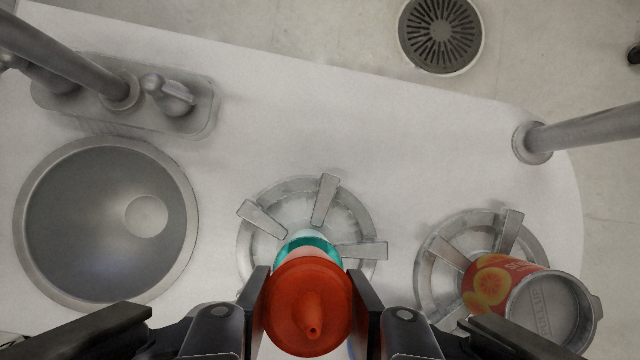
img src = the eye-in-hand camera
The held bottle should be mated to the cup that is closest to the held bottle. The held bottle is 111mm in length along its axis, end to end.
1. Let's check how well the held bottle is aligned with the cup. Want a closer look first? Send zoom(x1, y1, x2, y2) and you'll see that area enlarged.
zoom(180, 180, 360, 360)
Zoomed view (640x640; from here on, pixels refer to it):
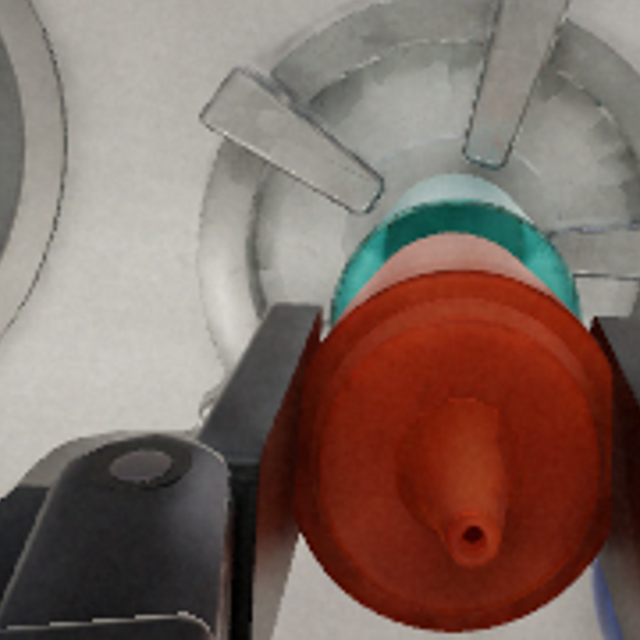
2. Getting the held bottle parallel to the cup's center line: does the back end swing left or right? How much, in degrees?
0°
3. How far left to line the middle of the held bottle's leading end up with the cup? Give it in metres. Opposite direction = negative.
-0.0007
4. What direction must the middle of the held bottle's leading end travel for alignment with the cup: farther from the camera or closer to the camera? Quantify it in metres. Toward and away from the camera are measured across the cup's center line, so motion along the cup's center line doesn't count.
0.0004 m farther
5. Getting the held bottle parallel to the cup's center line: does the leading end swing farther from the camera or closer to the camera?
Closer
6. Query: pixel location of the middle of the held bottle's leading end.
[452, 328]
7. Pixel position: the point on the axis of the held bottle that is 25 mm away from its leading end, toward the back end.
[453, 351]
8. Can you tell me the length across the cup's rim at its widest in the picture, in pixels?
245
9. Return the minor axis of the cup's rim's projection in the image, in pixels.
238
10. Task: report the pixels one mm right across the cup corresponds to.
5.3
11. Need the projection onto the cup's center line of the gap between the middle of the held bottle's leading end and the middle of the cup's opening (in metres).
0.0034
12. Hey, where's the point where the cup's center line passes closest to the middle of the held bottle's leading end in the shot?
[456, 330]
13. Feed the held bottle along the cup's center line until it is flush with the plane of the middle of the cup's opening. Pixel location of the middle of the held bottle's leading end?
[452, 323]
